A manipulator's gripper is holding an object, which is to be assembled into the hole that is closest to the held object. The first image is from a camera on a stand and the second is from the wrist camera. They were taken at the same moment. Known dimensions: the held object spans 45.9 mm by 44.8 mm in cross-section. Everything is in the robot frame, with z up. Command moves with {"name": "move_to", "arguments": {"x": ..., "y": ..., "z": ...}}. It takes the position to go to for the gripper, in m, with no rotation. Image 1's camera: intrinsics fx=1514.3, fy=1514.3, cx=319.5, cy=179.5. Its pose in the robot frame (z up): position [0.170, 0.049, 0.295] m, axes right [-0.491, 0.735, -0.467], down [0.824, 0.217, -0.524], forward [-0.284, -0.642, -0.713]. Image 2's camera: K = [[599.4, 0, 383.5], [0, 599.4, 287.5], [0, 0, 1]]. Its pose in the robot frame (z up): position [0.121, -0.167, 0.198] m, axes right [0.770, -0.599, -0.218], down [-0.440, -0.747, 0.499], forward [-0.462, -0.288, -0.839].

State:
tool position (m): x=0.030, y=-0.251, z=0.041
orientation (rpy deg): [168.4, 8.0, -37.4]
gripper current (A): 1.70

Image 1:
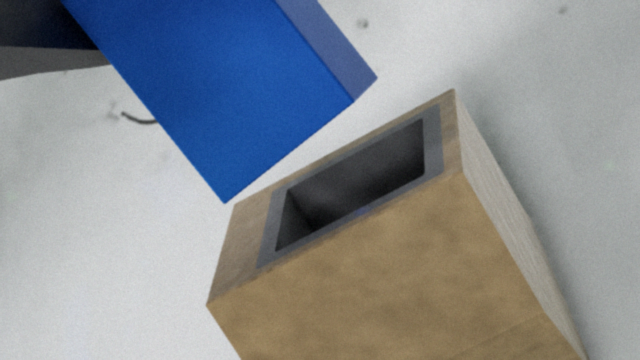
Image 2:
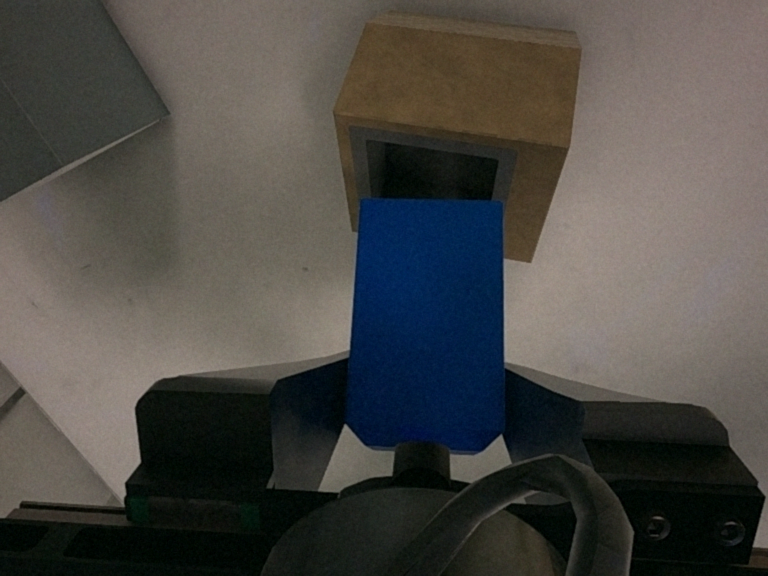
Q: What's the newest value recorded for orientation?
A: [168.4, 8.0, -37.4]
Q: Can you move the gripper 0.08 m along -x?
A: {"name": "move_to", "arguments": {"x": -0.050, "y": -0.251, "z": 0.041}}
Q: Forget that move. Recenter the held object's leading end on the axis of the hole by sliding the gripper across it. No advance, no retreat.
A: {"name": "move_to", "arguments": {"x": 0.024, "y": -0.251, "z": 0.039}}
